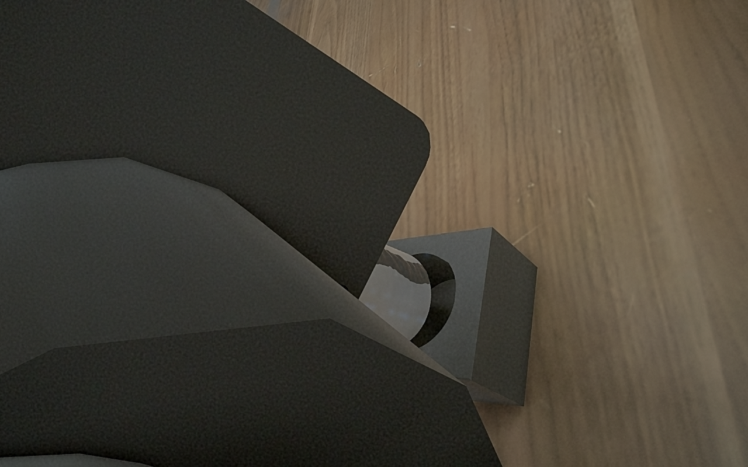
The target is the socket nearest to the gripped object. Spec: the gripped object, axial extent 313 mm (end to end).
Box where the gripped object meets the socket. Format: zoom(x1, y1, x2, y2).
zoom(290, 220, 490, 420)
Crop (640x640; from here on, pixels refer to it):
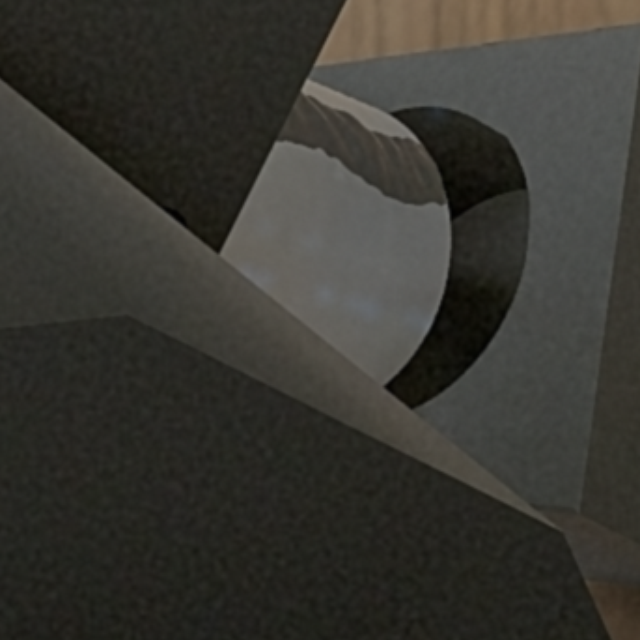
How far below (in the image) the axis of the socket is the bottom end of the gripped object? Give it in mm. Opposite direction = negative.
4.7
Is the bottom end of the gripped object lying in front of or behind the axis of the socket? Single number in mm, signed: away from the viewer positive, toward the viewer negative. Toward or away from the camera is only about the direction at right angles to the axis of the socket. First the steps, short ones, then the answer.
Leading end at (319,258), socket at (385,259)
Gap along the axis ≈ 4.7 mm
Pushed straight in, it lands at (338,269)
Its miss has a component of 34.9 px away from the viewer
Scale that way ≈ 5.11 px/mm
Offset = 34.9 / 5.11 = 6.8 mm
=> 6.8
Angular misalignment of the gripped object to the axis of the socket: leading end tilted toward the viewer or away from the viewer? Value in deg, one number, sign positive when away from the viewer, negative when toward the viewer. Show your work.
Leading end at (319,258)
10 mm back along its center line: (276,245)
If it were straight, that would be at (275,233)
The difference has a component of 5.7 px toward the viewer
At about 5.01 px/mm, that's 5.7 / 5.01 = 1.1 mm
Its tail end leans asin(1.1 / 10) = 6° that way, so its leading end points away from the viewer
=> 6
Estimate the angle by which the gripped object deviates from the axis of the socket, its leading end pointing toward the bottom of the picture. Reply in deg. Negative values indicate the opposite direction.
-8
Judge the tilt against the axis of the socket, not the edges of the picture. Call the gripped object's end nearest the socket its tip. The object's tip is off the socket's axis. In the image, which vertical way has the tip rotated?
Up
